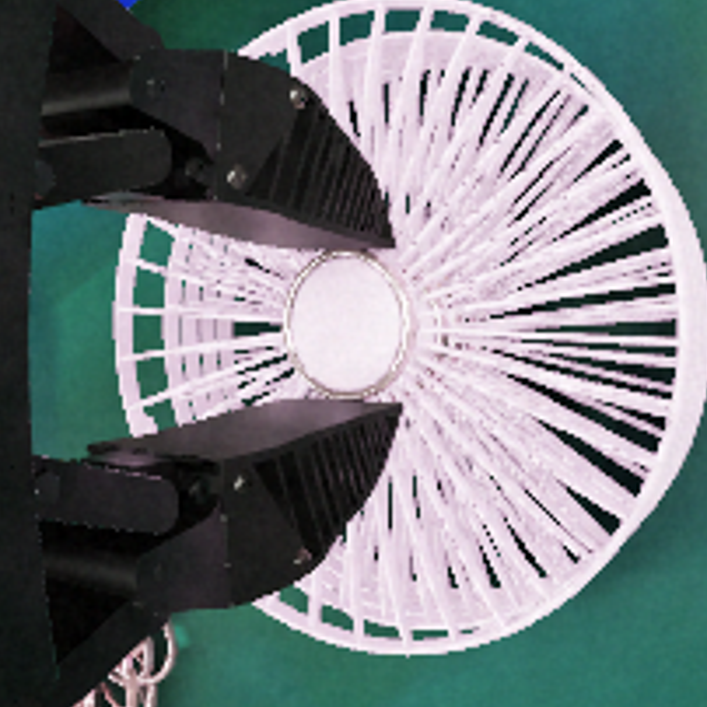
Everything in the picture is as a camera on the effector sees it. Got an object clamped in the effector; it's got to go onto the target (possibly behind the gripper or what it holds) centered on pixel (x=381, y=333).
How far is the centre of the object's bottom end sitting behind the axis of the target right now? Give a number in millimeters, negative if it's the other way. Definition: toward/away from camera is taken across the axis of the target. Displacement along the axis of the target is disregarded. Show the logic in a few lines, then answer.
Leading end at (370, 324), target at (381, 333)
Gap along the axis ≈ 9.2 mm
Pushed straight on, it lands at (390, 323)
Its miss has a component of 9.8 px toward the viewer
Scale that way ≈ 3.86 px/mm
Offset = 9.8 / 3.86 = 2.5 mm
=> -2.5
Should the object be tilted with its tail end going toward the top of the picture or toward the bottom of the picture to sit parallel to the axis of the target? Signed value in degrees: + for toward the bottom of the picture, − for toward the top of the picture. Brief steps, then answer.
Leading end at (370, 324)
10 mm back along its center line: (348, 324)
If it were straight, that would be at (347, 325)
The difference has a component of 0.5 px toward the top of the picture
At about 4.91 px/mm, that's 0.5 / 4.91 = 0.1 mm
Its tail end leans asin(0.1 / 10) = 1° that way, so its leading end points toward the bottom of the picture
=> 1
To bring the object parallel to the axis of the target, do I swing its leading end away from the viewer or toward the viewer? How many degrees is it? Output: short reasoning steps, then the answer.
If it were straight, the object would be seen about 29° from end-on
It's seen about 29° from end-on
Its tail end leans 29 - 29 = 0°
=> 0°
